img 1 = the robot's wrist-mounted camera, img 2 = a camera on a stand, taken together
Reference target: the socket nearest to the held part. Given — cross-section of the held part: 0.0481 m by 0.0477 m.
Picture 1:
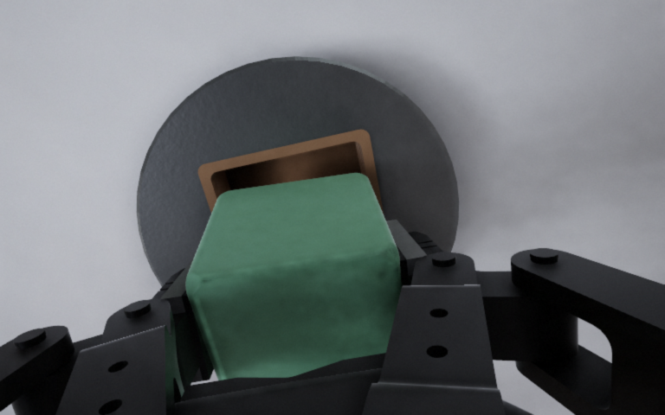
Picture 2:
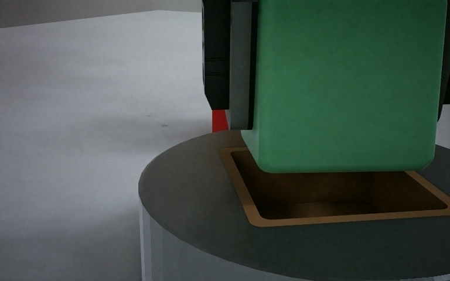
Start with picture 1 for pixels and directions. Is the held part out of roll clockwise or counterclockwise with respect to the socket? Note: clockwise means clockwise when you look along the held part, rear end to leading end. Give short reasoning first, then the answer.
Across its leading end, its midline runs from (235, 252) to (371, 232)
Matched to the socket, that would run from (237, 257) to (370, 228)
So it's rolled about 5° clockwise
=> clockwise
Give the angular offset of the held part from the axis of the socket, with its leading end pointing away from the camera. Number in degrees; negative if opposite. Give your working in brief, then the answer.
If it were straight, the held part would be seen about 25° from end-on
It's seen about 32° from end-on
Its rear end leans 32 - 25 = 7° farther from the camera, so its leading end points closer to the camera
=> -7
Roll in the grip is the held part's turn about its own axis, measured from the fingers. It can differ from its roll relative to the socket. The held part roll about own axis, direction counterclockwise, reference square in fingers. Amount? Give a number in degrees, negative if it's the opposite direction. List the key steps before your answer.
Across its leading end, its midline runs from (235, 252) to (371, 232)
Square in the fingers, that would run from (235, 252) to (371, 232)
So it's rolled about 0°
=> 0
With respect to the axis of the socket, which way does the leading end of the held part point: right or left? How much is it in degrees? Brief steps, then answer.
Leading end at (303, 242)
30 mm back along its center line: (305, 299)
If it were straight, that would be at (303, 288)
The difference has a component of 2.0 px right
At about 3.61 px/mm, that's 2.0 / 3.61 = 0.6 mm
Its rear end leans asin(0.6 / 30) = 1° that way, so its leading end points left
=> left, 1°
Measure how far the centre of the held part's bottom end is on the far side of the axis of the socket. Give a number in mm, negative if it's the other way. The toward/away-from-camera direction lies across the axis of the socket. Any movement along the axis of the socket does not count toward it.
3.3
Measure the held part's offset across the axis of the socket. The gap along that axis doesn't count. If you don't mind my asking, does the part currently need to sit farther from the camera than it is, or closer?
closer
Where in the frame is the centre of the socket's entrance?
(302, 226)
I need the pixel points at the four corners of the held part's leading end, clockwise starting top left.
(218, 190), (365, 169), (376, 287), (250, 305)
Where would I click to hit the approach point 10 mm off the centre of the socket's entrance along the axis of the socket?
(302, 238)
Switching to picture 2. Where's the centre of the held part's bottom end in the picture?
(325, 153)
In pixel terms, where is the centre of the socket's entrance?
(326, 176)
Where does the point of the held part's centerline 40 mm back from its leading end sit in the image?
(330, 20)
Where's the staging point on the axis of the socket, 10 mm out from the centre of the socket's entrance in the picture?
(328, 145)
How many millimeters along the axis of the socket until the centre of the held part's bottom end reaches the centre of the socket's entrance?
6.2 mm
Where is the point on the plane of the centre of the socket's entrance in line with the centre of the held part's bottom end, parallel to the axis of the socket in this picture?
(323, 172)
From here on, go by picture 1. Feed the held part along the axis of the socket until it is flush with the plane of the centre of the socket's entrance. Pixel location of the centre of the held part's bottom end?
(303, 235)
